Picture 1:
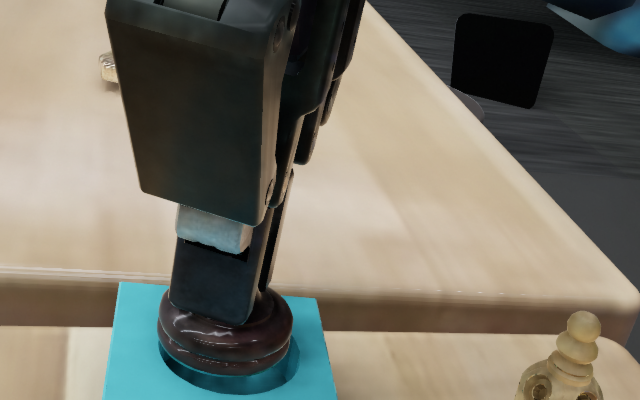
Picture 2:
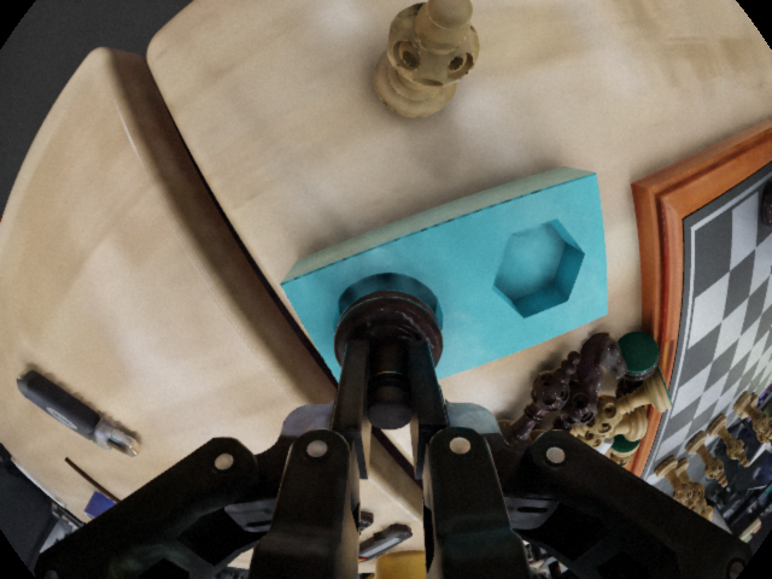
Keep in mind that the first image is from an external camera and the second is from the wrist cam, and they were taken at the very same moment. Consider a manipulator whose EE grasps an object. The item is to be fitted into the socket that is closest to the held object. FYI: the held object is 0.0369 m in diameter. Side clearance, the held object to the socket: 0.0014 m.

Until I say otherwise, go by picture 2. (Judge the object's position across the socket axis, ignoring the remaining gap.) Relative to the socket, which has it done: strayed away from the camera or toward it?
away

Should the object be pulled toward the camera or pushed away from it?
pulled
